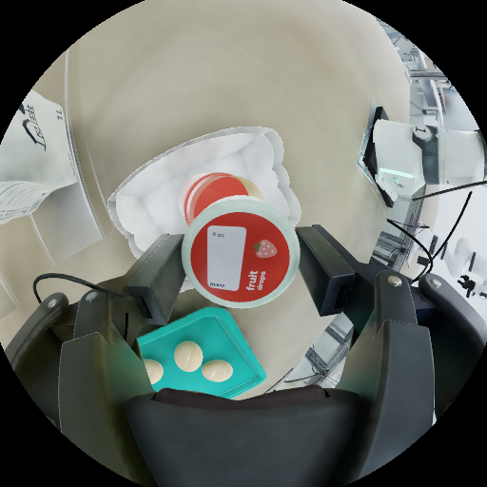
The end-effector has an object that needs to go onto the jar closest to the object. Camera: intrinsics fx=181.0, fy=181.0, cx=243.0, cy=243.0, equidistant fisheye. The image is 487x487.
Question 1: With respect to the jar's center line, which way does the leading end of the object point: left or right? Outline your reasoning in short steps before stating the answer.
Leading end at [240, 247]
10 mm back along its center line: [240, 255]
If it were straight, that would be at [249, 255]
The difference has a component of 8.0 px left
At about 1.92 px/mm, that's 8.0 / 1.92 = 4.2 mm
Its back end leans asin(4.2 / 10) = 25° that way, so its leading end points right
So: right

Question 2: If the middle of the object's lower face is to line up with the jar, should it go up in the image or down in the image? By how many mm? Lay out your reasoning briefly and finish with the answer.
Leading end at [240, 247], jar at [232, 214]
Gap along the axis ≈ 20.0 mm
Pushed straight on, it lands at [227, 236]
Its miss has a component of 20.7 px down in the image
Scale that way ≈ 1.56 px/mm
Offset = 20.7 / 1.56 = 13.3 mm
So: up, 13.3 mm

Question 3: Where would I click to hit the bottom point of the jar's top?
[233, 250]

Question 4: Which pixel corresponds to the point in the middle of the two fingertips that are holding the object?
[240, 239]

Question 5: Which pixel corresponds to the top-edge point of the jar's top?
[231, 175]

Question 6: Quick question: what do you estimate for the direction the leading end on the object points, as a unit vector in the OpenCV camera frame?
[-0.01, -0.34, 0.94]

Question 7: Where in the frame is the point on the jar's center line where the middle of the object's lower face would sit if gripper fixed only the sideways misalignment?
[246, 222]

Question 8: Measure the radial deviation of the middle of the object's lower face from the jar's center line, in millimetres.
13.7 mm
